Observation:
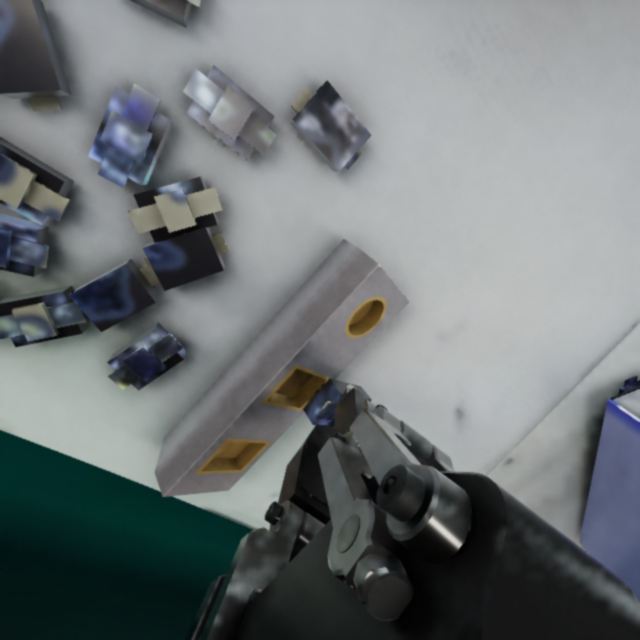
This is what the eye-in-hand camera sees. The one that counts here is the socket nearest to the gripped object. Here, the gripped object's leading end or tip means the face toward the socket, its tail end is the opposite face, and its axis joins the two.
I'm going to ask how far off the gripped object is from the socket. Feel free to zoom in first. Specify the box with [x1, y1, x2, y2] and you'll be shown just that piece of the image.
[220, 310, 400, 490]
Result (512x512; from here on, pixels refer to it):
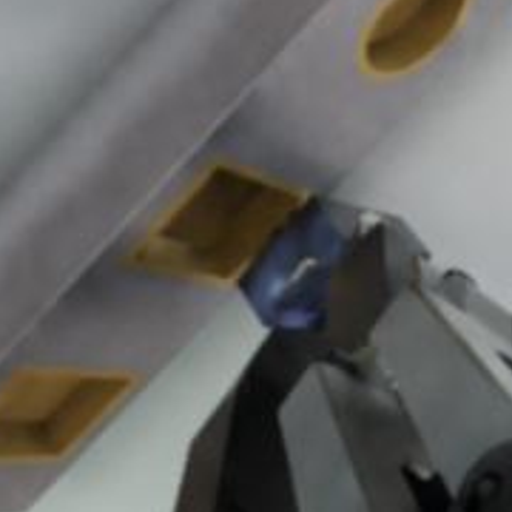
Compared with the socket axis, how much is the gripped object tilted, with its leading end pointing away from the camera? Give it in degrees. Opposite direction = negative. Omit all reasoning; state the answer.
3
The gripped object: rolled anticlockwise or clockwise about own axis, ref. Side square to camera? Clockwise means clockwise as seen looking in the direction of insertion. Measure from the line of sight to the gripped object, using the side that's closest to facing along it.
Anticlockwise
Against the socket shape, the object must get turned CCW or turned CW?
CW
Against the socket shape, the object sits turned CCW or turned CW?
CCW
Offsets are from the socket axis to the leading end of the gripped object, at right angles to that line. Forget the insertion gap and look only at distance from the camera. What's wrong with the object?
Too far from the camera.
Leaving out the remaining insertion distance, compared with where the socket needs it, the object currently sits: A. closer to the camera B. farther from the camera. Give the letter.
B
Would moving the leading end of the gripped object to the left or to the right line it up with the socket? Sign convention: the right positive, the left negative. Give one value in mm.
-10.7
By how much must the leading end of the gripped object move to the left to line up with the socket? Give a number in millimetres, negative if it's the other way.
10.7
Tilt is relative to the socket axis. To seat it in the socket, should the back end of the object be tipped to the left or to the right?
right
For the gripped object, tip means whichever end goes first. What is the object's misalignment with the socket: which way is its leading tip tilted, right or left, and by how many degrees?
Right, 2 degrees
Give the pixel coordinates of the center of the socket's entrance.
x=223, y=227
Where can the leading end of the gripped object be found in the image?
x=322, y=248
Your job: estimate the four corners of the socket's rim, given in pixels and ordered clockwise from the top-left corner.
x=219, y=167, x=304, y=199, x=227, y=279, x=133, y=258
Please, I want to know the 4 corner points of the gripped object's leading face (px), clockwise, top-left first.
x=311, y=194, x=401, y=217, x=331, y=295, x=235, y=282
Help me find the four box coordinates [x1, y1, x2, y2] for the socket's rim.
[133, 167, 304, 279]
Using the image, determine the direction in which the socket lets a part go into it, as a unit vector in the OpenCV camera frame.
[-0.55, -0.61, 0.57]
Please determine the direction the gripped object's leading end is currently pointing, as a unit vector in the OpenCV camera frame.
[-0.50, -0.60, 0.63]
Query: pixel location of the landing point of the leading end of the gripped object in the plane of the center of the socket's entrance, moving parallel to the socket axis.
x=283, y=198
